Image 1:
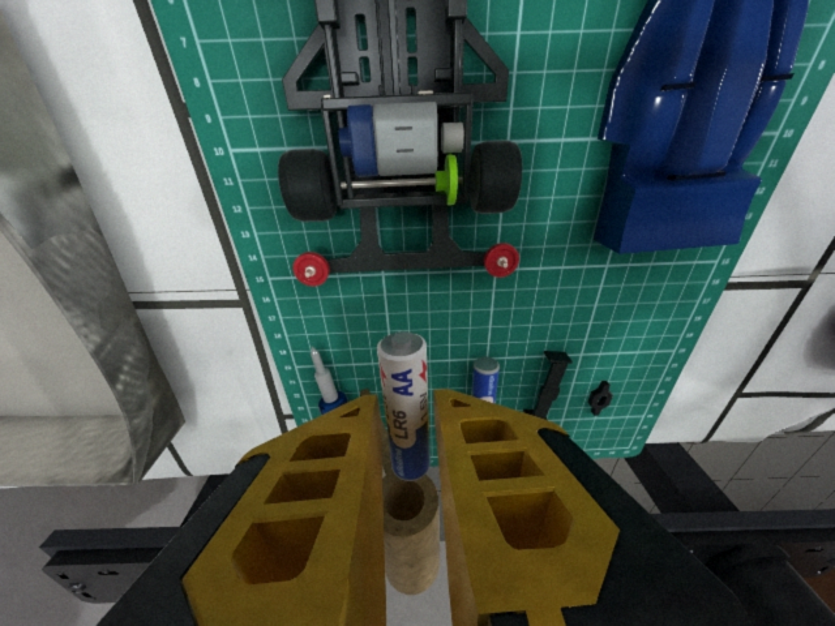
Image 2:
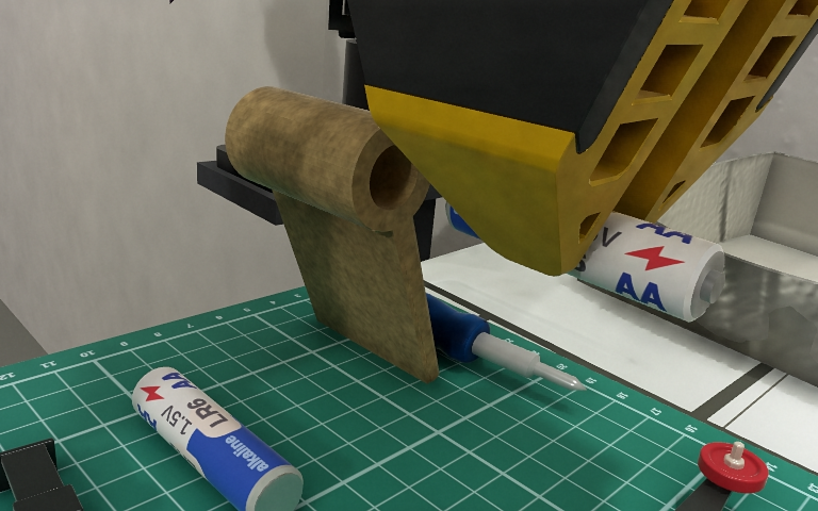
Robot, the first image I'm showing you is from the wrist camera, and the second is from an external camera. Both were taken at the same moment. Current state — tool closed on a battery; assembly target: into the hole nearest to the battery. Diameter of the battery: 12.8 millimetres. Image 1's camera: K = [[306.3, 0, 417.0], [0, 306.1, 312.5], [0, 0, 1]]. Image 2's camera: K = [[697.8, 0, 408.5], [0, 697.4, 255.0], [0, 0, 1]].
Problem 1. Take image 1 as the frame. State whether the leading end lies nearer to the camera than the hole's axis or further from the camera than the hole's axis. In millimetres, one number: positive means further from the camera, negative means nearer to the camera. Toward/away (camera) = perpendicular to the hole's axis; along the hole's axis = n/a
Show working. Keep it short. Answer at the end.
Image 1: leading end at [411, 464], hole at [404, 499]
Image 2: leading end at [464, 198], hole at [394, 177]
Let g be the gap along the axis, d the offset away from image 1's camera, and s the offset to the right in image 1
s ≈ 3.5 mm
In image 1 it looks 9.4 mm out along the axis: 0.49 g + 0.87 d - 0.02 s = 9.4
In image 2 it looks 14.4 mm out along the axis: 0.74 g + 0.29 d - 0.61 s = 14.4
Solving: g = 23.2 mm, d = -2.2 mm
=> -2.2
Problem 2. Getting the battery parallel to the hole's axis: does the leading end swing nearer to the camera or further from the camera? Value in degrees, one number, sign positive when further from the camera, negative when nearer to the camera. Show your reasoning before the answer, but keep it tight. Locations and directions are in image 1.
Leading end at [411, 464]
50 mm back along its center line: [401, 341]
If it were straight, that would be at [399, 343]
The difference has a component of 1.8 px further from the camera
At about 2.27 px/mm, that's 1.8 / 2.27 = 0.8 mm
Its rear end leans asin(0.8 / 50) = 1° that way, so its leading end points nearer to the camera
=> 1
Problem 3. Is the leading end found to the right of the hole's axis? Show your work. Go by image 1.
Leading end at [411, 464], hole at [404, 499]
Gap along the axis ≈ 23.3 mm
Pushed straight in, it lands at [414, 503]
Its miss has a component of 9.4 px to the right
Scale that way ≈ 2.68 px/mm
Offset = 9.4 / 2.68 = 3.5 mm
=> Yes
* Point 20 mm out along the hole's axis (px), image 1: [400, 466]
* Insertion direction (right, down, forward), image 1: [0.05, 0.87, 0.50]
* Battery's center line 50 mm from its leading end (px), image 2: [712, 286]
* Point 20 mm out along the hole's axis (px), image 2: [462, 200]
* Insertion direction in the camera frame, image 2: [-0.71, -0.30, 0.63]
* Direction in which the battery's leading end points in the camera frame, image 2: [-0.71, -0.32, 0.63]
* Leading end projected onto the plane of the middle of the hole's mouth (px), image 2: [383, 171]
